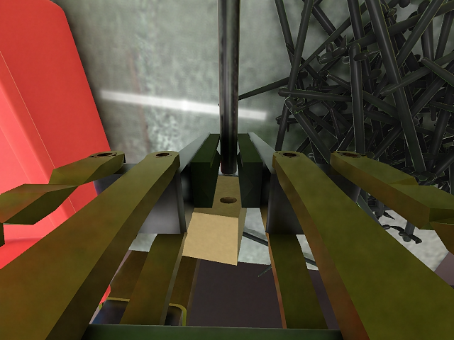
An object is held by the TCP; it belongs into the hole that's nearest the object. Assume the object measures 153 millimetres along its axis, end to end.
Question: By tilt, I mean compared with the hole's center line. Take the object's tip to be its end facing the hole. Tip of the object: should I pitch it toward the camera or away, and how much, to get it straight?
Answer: Toward, 3°

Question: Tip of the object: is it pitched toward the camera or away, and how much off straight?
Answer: Away, 3°

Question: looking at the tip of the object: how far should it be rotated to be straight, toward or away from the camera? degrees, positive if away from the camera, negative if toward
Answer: -3°
